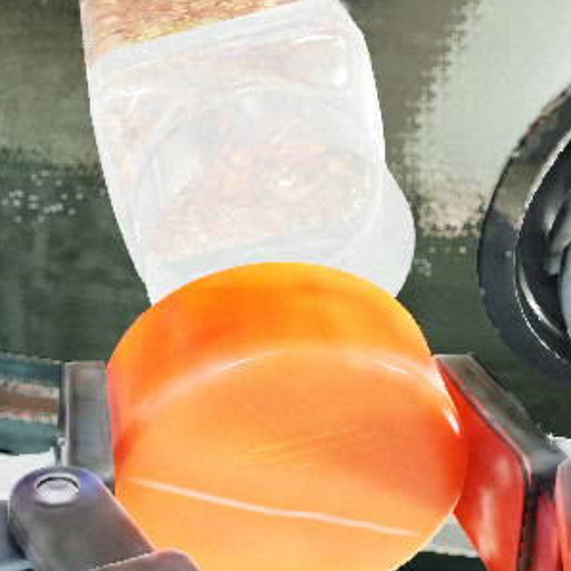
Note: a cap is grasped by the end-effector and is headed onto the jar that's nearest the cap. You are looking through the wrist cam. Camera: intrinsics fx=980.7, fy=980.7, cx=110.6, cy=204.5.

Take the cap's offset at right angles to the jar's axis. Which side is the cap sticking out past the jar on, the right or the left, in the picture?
left

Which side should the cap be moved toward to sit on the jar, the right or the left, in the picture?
right

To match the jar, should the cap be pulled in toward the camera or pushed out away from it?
Pulled in

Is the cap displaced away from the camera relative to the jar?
Yes

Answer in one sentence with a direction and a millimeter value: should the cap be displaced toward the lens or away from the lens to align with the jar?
It should be displaced 7.5 mm toward the lens.
